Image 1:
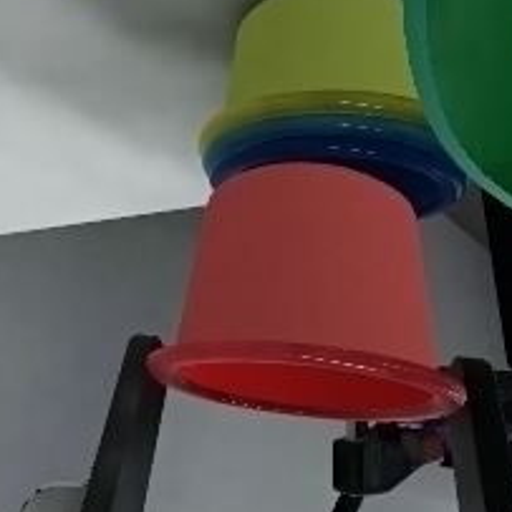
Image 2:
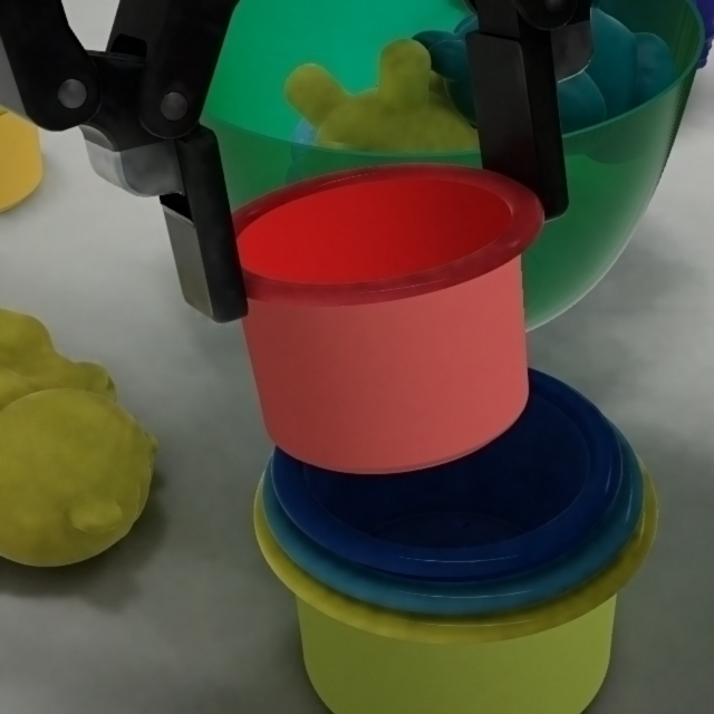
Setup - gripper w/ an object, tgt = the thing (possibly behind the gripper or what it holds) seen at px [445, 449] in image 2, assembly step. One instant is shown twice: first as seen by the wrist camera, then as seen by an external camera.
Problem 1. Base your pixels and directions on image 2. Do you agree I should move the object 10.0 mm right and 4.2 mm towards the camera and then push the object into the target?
No. Tilt the object's rear end 6° right and 8° towards the camera, pivoting on its leading end. Then make that move, and guide it straight in.
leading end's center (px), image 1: [309, 211]
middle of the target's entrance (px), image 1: [333, 197]
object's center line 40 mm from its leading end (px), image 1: [302, 376]
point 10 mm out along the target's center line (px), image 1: [332, 232]
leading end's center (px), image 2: [397, 413]
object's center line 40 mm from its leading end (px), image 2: [373, 238]
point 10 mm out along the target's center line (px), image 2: [445, 411]
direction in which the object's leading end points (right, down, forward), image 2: [0.13, 0.89, 0.43]
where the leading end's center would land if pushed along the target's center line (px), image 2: [398, 438]
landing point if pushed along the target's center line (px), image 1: [310, 187]
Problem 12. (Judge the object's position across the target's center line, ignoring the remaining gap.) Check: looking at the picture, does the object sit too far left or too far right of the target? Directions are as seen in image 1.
Too far left
